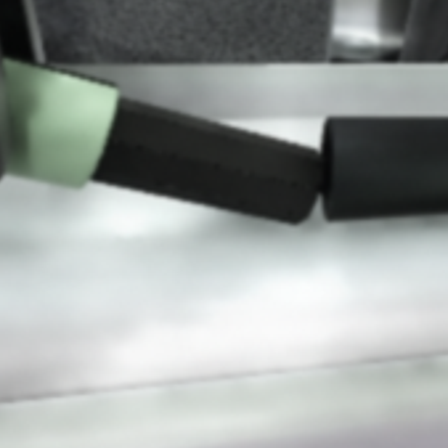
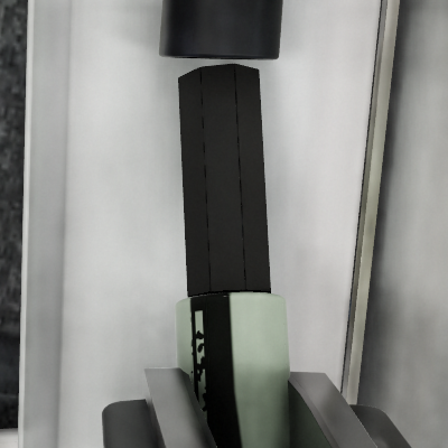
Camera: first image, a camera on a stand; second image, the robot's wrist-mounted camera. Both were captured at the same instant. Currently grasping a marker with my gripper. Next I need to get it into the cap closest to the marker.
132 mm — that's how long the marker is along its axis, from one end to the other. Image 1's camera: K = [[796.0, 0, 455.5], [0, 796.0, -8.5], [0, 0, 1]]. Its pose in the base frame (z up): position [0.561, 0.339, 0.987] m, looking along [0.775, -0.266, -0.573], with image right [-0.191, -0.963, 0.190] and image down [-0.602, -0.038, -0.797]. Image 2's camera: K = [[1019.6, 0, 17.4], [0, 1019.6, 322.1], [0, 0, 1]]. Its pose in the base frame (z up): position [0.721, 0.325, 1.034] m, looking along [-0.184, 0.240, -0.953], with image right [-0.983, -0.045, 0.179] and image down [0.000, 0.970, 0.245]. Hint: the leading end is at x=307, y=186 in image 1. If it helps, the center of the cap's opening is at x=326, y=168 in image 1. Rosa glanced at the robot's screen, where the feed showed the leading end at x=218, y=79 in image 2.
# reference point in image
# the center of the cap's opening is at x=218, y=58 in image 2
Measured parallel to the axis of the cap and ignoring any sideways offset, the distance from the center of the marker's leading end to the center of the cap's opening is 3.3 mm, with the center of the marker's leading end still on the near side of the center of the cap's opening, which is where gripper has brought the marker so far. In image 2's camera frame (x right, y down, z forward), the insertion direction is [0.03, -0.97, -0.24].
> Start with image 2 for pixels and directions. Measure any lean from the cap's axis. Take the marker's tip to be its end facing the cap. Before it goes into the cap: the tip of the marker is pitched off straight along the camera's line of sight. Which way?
Away from the lens
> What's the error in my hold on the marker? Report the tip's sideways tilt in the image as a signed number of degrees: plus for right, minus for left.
-7°
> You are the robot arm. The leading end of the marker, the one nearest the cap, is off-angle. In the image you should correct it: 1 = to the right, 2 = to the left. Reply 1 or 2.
1
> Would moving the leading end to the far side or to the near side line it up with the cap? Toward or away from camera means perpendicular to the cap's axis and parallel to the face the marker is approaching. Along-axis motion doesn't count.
Near side
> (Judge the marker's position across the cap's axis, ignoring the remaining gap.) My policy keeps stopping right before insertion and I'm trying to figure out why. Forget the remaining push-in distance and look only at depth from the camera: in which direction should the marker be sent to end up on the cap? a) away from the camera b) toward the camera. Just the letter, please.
b
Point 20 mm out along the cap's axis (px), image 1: x=211, y=172
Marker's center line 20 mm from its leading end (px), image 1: x=200, y=161
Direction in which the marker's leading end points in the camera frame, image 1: [0.83, 0.33, 0.46]
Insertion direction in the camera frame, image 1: [0.96, 0.03, 0.28]
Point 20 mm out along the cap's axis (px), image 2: x=209, y=183
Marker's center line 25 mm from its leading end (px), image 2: x=226, y=228
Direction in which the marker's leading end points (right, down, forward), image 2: [-0.02, -0.99, 0.13]
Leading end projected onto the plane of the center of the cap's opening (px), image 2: x=220, y=58
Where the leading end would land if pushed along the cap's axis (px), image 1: x=325, y=186
